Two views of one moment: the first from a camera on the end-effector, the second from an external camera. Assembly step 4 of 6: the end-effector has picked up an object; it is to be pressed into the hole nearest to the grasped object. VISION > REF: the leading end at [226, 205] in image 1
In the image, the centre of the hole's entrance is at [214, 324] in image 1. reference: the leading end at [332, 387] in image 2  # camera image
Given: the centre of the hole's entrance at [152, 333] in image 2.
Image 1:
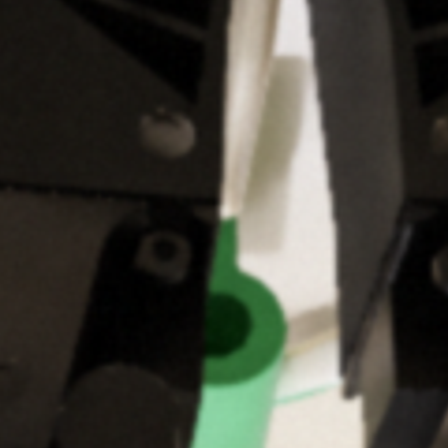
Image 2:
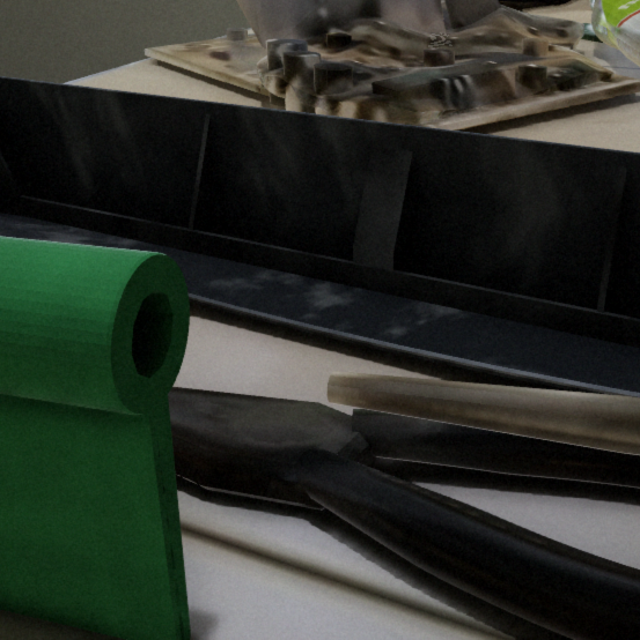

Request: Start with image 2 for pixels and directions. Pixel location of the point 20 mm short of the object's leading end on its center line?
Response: [485, 406]
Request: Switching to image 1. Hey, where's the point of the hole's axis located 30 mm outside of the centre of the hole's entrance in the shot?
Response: [226, 212]
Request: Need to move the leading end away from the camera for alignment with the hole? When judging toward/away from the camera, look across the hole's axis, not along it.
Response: No
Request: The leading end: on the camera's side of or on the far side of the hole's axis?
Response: Far side
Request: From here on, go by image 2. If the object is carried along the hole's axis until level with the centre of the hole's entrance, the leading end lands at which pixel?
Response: [155, 362]
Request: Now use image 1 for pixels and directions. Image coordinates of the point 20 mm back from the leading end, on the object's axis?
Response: [238, 120]
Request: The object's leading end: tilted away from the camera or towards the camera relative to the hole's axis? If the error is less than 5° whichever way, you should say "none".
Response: none
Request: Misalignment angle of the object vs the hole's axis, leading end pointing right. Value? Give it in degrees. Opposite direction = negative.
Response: -1
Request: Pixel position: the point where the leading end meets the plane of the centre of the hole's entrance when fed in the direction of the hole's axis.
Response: [217, 301]
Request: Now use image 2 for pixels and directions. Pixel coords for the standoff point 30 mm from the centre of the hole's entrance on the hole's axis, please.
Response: [364, 361]
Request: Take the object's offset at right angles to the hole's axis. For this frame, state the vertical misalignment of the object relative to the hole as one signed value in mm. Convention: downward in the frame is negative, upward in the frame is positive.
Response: -4 mm
